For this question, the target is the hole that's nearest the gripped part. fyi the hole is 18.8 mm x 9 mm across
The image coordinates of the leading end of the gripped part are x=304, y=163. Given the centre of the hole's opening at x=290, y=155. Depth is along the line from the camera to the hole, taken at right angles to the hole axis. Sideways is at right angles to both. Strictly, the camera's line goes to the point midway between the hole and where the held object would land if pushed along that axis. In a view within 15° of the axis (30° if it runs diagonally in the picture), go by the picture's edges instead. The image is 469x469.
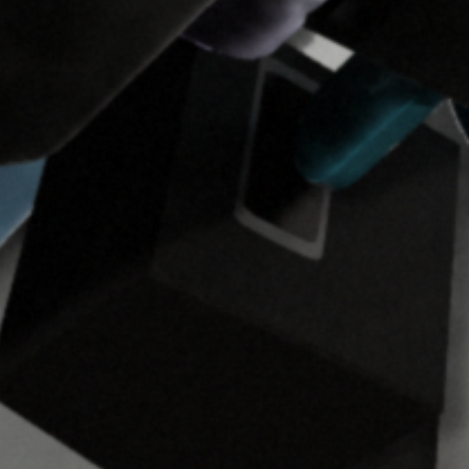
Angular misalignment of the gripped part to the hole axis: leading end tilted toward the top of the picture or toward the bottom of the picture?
down
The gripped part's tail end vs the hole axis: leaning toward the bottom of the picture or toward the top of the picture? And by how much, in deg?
6° up
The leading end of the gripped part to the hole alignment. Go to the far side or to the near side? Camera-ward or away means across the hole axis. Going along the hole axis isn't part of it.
far side
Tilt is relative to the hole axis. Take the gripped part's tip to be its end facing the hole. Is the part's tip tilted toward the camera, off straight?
Yes.
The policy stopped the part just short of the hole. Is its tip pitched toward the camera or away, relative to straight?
Its tip is pitched toward the camera.
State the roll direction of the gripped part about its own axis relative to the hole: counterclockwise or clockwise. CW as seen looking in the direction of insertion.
counterclockwise
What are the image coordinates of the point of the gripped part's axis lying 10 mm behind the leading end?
x=367, y=104
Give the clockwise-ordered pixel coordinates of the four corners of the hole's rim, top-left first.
x=266, y=66, x=334, y=105, x=316, y=247, x=242, y=209
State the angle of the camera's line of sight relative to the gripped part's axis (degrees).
57
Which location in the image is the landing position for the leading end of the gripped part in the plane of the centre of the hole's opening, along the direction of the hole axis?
x=295, y=170
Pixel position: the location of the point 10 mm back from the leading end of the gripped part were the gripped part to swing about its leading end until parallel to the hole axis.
x=368, y=117
